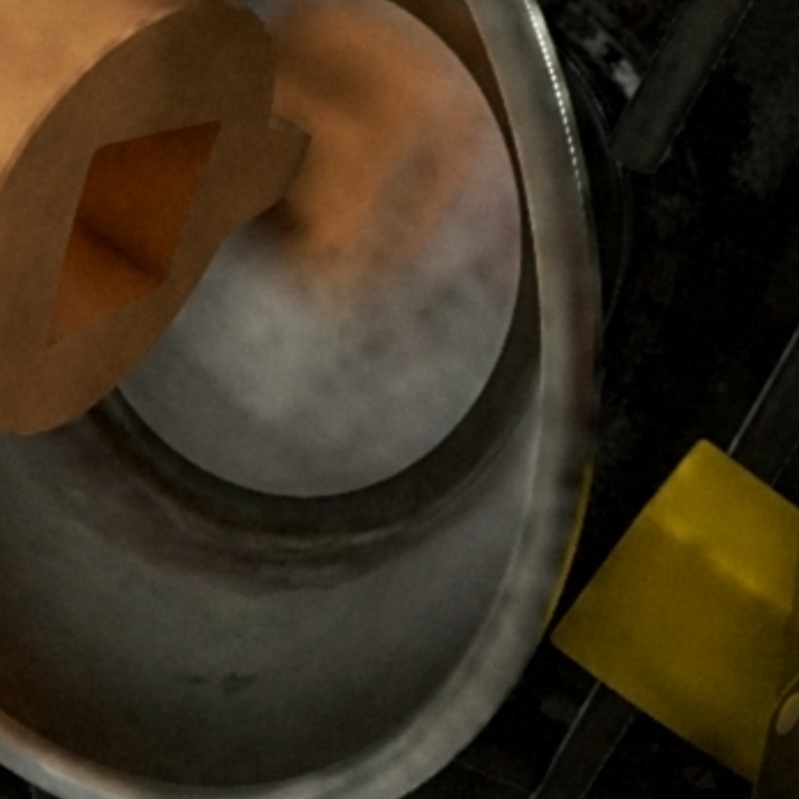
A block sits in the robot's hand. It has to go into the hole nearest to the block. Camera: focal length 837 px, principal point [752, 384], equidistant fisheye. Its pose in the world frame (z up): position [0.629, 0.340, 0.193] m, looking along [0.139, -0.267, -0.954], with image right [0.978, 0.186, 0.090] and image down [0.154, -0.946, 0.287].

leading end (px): [626, 534]
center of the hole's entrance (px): [133, 226]
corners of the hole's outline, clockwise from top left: [94, 147], [224, 119], [164, 285], [44, 349]
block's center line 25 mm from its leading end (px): [767, 637]
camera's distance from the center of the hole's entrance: 12.8 cm
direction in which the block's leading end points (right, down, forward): [-0.80, -0.60, 0.00]
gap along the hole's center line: 83.8 mm
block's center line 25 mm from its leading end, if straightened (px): [771, 611]
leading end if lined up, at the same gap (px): [633, 538]
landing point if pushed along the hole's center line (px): [146, 235]
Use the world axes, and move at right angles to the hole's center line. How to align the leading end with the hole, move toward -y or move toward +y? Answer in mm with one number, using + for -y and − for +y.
-1.9
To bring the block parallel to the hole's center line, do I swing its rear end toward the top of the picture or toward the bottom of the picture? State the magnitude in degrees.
up, 8 degrees
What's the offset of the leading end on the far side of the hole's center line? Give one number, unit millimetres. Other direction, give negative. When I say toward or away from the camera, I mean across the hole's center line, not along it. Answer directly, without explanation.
+5.1
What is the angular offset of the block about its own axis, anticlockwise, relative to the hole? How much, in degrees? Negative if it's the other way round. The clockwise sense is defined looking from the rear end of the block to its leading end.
+2
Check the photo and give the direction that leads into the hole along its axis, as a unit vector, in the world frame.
[-0.92, 0.39, 0.00]
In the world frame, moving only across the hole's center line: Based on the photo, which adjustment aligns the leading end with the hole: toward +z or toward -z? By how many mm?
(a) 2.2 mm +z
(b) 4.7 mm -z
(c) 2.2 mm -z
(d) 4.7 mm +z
d
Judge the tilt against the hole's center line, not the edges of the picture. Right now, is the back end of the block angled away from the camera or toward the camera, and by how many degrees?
Toward the camera, 12 degrees
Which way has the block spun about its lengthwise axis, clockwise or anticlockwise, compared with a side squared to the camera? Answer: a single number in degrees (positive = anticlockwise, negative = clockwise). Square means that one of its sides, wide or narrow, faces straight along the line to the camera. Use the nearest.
+32
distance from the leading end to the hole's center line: 5.1 mm
